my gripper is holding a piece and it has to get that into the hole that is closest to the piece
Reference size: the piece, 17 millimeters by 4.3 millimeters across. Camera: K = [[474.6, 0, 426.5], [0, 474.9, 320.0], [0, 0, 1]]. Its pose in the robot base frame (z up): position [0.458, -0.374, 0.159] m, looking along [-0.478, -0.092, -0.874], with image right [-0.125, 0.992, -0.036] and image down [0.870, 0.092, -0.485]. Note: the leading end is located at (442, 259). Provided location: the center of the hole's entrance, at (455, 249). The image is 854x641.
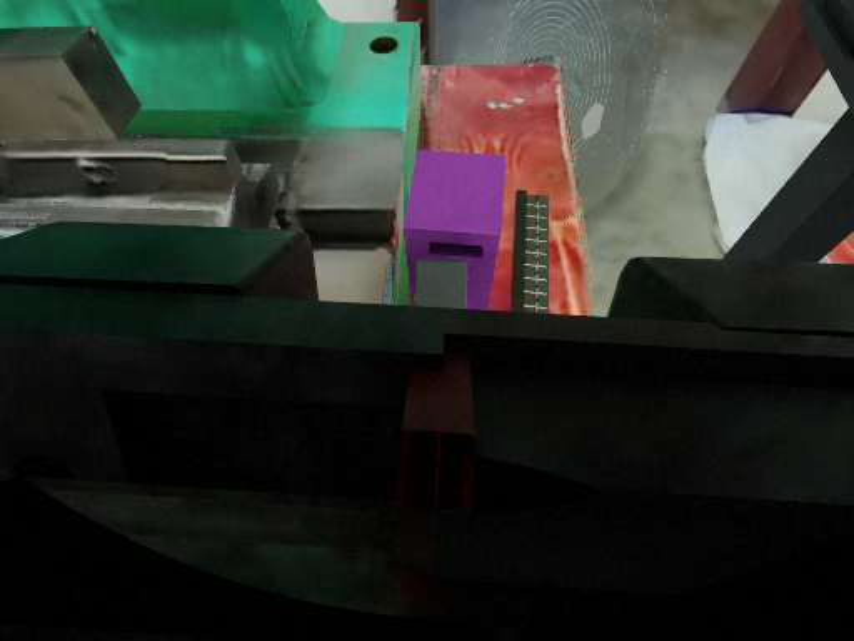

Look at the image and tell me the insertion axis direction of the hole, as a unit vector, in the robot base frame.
[-1.00, 0.00, 0.00]
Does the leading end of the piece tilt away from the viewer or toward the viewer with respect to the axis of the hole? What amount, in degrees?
14 degrees toward
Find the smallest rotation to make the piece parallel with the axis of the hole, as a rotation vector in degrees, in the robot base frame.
[0, -14, -4]
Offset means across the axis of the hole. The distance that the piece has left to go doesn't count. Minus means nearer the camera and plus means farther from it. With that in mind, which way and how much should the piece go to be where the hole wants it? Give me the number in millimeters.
+3.9 mm
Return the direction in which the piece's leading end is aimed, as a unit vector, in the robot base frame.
[-0.97, -0.07, 0.24]
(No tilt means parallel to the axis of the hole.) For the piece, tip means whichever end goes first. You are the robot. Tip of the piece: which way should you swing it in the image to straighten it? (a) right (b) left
a
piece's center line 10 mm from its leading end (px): (441, 287)
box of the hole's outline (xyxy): [427, 242, 483, 258]
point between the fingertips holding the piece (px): (436, 467)
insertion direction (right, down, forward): [0.13, -0.87, 0.48]
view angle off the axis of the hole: 53 degrees
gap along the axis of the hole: 7.4 mm
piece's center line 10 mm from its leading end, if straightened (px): (438, 284)
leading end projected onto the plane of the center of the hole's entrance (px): (444, 241)
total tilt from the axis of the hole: 15 degrees
